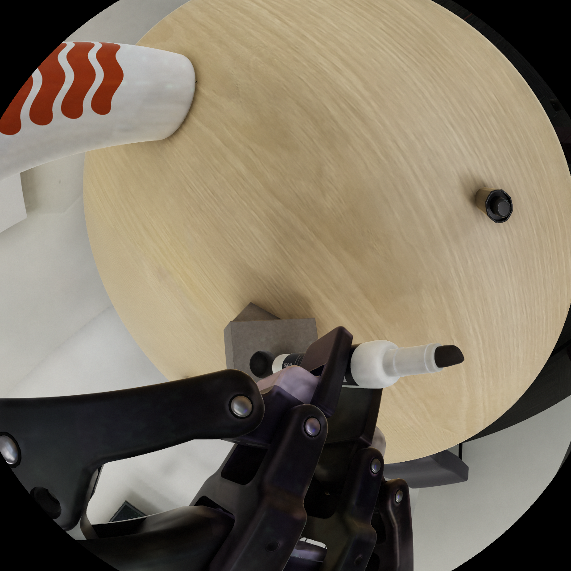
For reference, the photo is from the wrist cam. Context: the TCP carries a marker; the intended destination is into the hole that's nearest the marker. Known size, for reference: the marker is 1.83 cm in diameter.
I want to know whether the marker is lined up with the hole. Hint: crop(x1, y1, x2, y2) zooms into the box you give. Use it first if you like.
crop(230, 310, 340, 420)
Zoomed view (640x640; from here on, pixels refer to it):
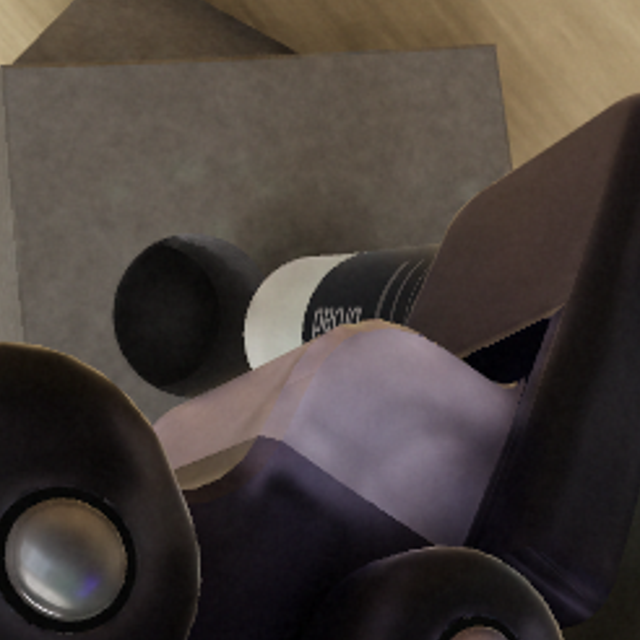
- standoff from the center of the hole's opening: 5 mm
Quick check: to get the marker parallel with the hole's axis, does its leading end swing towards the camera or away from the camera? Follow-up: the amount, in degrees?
0°
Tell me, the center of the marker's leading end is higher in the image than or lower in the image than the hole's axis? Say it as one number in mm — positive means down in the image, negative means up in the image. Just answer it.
+2
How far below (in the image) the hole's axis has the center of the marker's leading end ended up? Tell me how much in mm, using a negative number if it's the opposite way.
+2
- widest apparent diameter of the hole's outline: 165 px
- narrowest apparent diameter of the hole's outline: 160 px
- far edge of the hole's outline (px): (275, 317)
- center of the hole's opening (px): (195, 315)
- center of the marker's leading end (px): (318, 334)
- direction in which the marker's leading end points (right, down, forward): [-0.37, 0.32, 0.87]
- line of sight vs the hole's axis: 16°
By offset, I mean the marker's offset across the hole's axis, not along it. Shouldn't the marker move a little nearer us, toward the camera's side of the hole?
Yes
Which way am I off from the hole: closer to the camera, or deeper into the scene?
Deeper into the scene.
